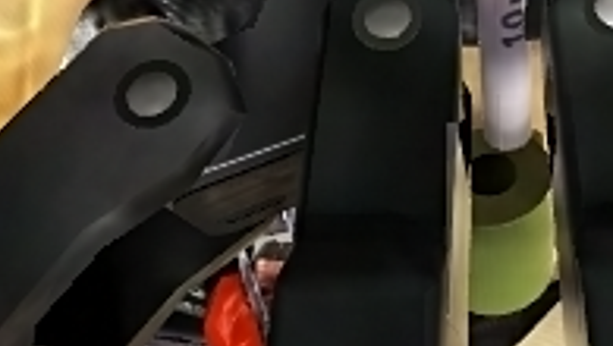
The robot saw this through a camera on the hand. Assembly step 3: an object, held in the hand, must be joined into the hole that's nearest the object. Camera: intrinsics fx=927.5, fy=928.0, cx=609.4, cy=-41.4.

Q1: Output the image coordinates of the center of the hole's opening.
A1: (490, 174)
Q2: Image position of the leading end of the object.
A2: (507, 132)
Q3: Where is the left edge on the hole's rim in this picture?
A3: (462, 176)
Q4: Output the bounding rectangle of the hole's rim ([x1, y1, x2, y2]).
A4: [462, 153, 517, 196]
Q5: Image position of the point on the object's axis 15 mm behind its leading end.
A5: (506, 70)
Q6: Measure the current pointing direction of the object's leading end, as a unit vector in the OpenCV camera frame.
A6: [-0.05, 0.78, 0.63]
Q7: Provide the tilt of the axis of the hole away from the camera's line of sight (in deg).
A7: 40
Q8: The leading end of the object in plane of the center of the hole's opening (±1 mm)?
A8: No
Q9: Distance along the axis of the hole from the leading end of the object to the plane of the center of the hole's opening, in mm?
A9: 14.2 mm
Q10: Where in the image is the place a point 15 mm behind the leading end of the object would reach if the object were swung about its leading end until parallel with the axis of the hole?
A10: (504, 68)
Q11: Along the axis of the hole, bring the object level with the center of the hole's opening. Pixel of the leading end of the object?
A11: (510, 187)
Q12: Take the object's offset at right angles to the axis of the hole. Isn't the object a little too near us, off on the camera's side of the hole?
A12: Yes
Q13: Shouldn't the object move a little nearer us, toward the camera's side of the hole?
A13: No
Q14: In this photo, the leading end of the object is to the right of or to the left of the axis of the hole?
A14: Right
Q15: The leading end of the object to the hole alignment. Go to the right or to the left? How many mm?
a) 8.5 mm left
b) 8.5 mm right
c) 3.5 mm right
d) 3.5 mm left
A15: d
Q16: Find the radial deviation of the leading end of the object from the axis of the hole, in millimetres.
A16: 4.9
